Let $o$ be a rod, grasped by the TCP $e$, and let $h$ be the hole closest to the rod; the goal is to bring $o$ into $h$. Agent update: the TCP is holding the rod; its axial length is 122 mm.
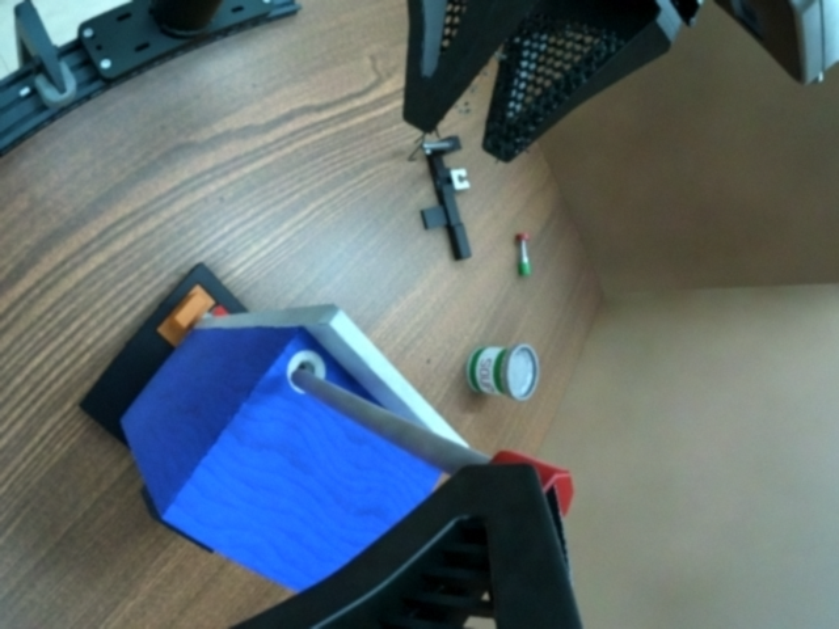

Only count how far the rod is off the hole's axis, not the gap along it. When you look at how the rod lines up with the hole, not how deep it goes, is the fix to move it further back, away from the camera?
Yes
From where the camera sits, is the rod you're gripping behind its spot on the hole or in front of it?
In front
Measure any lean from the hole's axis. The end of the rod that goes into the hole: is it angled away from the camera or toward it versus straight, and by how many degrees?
Away from the camera, 3°
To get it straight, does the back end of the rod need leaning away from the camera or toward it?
Away from the camera
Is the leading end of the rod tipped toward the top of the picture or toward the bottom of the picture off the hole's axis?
up
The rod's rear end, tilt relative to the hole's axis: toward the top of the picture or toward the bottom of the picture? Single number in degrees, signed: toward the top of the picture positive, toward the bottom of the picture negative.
-8
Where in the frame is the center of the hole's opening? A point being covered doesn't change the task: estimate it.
[306, 372]
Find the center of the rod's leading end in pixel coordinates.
[294, 374]
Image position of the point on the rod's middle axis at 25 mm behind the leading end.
[320, 389]
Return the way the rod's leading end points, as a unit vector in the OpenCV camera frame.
[-0.62, -0.09, 0.78]
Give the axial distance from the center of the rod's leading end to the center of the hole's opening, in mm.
4.9
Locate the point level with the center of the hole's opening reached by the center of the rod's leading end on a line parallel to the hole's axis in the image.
[288, 373]
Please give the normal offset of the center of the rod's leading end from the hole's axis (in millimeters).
8.5
